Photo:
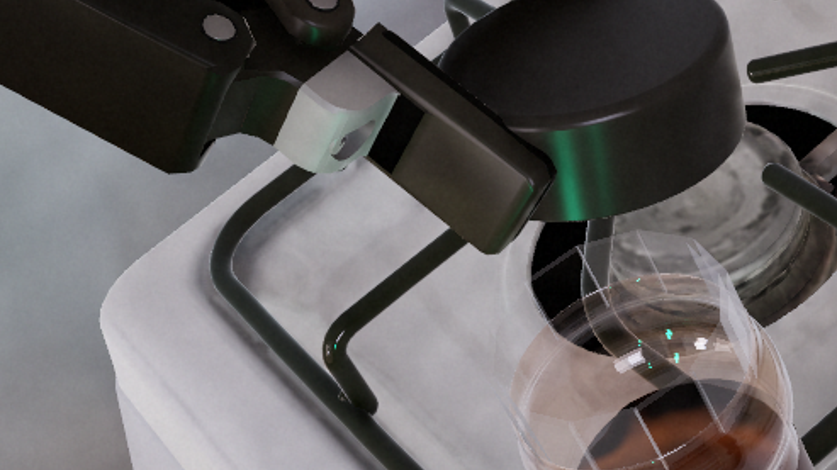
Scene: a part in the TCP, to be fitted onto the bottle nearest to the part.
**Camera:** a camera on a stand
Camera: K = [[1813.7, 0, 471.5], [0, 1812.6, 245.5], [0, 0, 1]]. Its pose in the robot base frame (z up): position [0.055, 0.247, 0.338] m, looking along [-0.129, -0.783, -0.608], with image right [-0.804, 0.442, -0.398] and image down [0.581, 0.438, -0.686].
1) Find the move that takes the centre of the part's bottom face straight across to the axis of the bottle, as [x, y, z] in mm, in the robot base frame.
[18.6, 18.4, 0.0]
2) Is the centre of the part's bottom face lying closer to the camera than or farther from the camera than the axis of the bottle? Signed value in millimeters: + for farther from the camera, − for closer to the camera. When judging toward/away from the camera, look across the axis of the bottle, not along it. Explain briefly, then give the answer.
Bottom at [599, 139], bottle at [604, 324]
Gap along the axis ≈ 17.9 mm
Pushed straight on, it lands at [636, 213]
Its miss has a component of 84.7 px farther from the camera
Scale that way ≈ 3.77 px/mm
Offset = 84.7 / 3.77 = 22.5 mm
=> +22.5
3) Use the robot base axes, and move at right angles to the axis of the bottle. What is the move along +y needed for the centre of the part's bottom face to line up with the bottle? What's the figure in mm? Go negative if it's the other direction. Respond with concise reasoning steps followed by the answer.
Move right ≈ -13.6 mm, along [-0.97, 0.25, 0.00]
Move farther from the camera ≈ -22.4 mm, along [-0.25, -0.97, 0.00]
y: -13.6 × 0.25 + -22.4 × -0.97 = 18.3 mm
=> +18.3
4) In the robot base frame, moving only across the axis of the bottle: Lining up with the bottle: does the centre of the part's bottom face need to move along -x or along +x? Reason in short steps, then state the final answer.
Move right ≈ -13.6 mm, along [-0.97, 0.25, 0.00]
Move farther from the camera ≈ -22.4 mm, along [-0.25, -0.97, 0.00]
x: -13.6 × -0.97 + -22.4 × -0.25 = 18.8 mm
=> +x
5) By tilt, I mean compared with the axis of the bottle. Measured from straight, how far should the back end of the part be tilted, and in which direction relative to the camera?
5°, toward the camera
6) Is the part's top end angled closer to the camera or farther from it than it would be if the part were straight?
It's angled farther from the camera.
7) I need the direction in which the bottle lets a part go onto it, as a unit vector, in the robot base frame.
[0.00, 0.00, -1.00]
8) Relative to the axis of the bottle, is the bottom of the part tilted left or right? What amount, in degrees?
left, 12°
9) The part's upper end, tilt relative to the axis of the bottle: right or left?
right
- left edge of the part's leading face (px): [459, 182]
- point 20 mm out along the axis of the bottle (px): [559, 242]
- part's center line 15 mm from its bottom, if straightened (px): [567, 74]
